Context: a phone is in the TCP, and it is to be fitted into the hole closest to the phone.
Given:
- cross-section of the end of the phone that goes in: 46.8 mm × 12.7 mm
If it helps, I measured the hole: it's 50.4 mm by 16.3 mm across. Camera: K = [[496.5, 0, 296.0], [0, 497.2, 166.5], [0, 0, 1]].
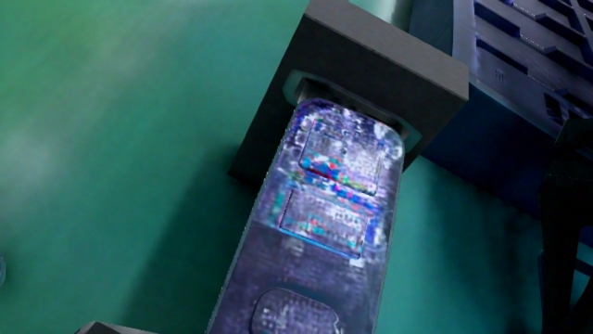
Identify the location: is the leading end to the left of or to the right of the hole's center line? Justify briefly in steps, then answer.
Leading end at (352, 117), hole at (351, 114)
Gap along the axis ≈ 2.5 mm
Pushed straight in, it lands at (353, 114)
Its miss has a component of 2.1 px to the right
Scale that way ≈ 2.41 px/mm
Offset = 2.1 / 2.41 = 0.9 mm
So: Right
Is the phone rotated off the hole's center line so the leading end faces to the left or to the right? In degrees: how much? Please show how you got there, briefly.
Leading end at (352, 117)
50 mm back along its center line: (325, 213)
If it were straight, that would be at (328, 206)
The difference has a component of 1.7 px to the left
At about 2.91 px/mm, that's 1.7 / 2.91 = 0.6 mm
Its rear end leans asin(0.6 / 50) = 1° that way, so its leading end points to the right
So: 1 degree right
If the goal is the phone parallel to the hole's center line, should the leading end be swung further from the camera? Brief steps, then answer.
Leading end at (352, 117)
50 mm back along its center line: (325, 213)
If it were straight, that would be at (328, 206)
The difference has a component of 8.6 px further from the camera
At about 1.91 px/mm, that's 8.6 / 1.91 = 4.5 mm
Its rear end leans asin(4.5 / 50) = 5° that way, so its leading end points nearer to the camera
So: Yes
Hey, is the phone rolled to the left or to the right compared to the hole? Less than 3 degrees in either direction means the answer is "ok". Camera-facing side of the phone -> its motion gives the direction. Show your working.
Across its leading end, its midline runs from (313, 101) to (391, 133)
Matched to the hole, that would run from (314, 99) to (389, 136)
So it's rolled about 6° to the left
So: Left
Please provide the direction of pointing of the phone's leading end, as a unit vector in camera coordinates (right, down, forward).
[0.26, -0.73, 0.63]
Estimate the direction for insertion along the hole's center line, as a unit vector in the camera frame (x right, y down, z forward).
[0.24, -0.67, 0.70]
